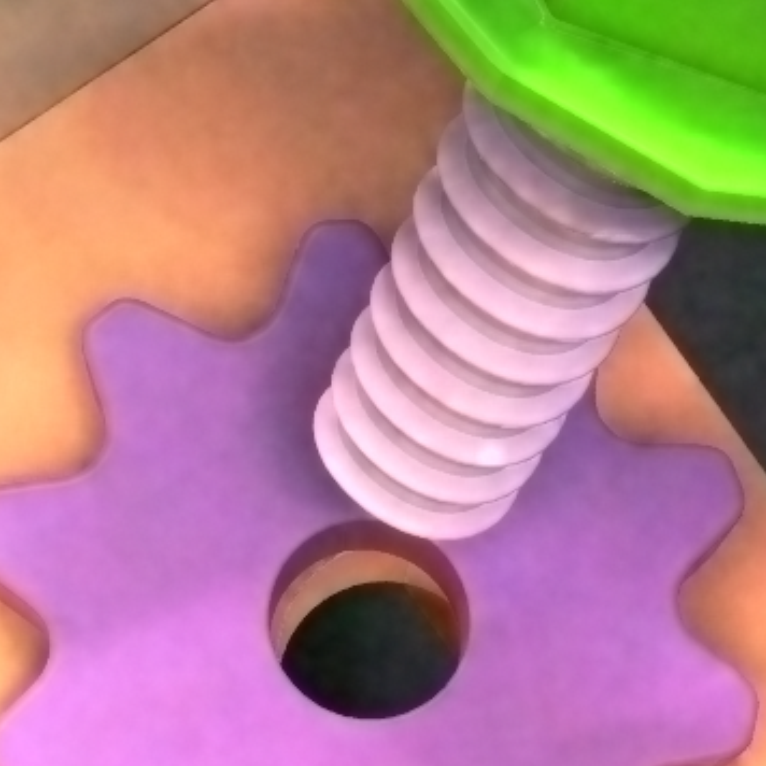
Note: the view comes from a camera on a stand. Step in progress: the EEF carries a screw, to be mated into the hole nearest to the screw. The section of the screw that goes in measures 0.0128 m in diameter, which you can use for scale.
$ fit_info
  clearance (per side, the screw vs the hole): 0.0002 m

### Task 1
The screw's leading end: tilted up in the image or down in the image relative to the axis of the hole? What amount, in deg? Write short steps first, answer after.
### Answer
Leading end at [397, 460]
30 mm back along its center line: [574, 130]
If it were straight, that would be at [430, 279]
The difference has a component of 170.5 px up in the image
At about 20.96 px/mm, that's 170.5 / 20.96 = 8.1 mm
Its tail end leans asin(8.1 / 30) = 16° that way, so its leading end points down in the image
Final answer: down, 16°

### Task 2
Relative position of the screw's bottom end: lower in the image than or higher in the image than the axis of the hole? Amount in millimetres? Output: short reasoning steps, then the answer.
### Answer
Leading end at [397, 460], hole at [369, 618]
Gap along the axis ≈ 18.8 mm
Pushed straight in, it lands at [382, 539]
Its miss has a component of 79.3 px up in the image
Scale that way ≈ 14.9 px/mm
Offset = 79.3 / 14.9 = 5.3 mm
Final answer: higher, 5.3 mm

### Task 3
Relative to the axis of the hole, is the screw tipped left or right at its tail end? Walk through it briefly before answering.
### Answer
Leading end at [397, 460]
30 mm back along its center line: [574, 130]
If it were straight, that would be at [430, 279]
The difference has a component of 148.2 px right
At about 21.23 px/mm, that's 148.2 / 21.23 = 7.0 mm
Its tail end leans asin(7.0 / 30) = 13° that way, so its leading end points left
Final answer: right
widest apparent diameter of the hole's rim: 202 px
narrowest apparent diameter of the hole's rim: 196 px
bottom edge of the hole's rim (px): [369, 719]
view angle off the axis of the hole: 12°
